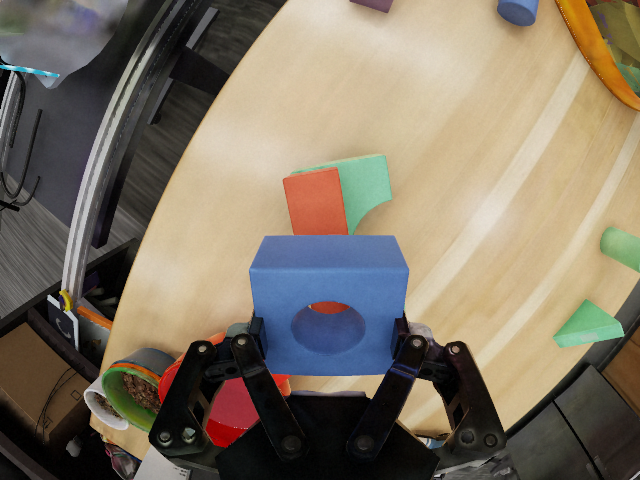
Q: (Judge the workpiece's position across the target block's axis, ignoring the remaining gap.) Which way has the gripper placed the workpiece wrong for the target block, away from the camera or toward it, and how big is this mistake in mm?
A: Toward the camera, 5.4 mm.

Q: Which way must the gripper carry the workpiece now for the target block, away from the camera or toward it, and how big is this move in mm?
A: Away from the camera, 5.4 mm.

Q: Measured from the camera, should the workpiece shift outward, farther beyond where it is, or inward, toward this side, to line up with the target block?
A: Outward

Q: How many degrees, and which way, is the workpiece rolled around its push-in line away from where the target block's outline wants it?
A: 11° clockwise.

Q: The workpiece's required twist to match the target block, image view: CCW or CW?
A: CCW

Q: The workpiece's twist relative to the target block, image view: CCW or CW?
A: CW

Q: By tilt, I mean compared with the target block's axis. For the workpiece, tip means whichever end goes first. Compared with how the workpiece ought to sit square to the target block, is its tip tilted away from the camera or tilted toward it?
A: Toward it

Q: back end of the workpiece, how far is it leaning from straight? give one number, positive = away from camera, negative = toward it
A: +9°

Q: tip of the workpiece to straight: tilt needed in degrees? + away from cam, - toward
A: +9°
